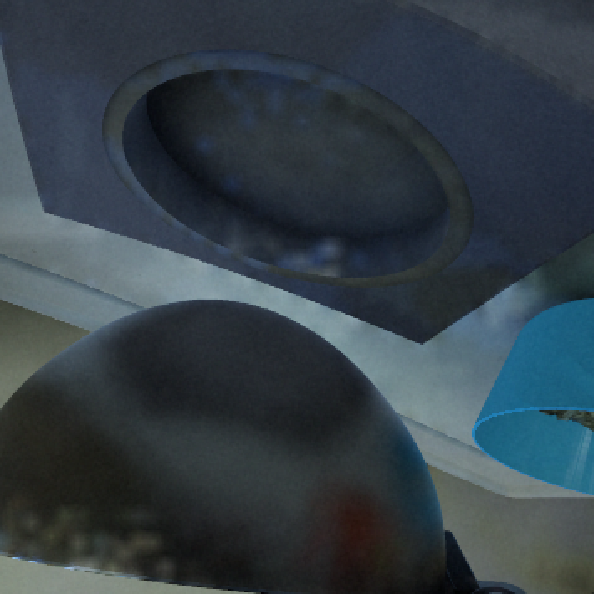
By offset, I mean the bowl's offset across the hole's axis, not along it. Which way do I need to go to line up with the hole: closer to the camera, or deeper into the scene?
Closer to the camera.

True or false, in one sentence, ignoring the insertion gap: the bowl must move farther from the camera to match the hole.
False, it must not move farther from the camera.

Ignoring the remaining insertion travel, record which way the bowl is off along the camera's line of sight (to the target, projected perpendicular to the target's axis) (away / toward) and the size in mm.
Away, 27.3 mm

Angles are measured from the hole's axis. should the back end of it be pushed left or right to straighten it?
left
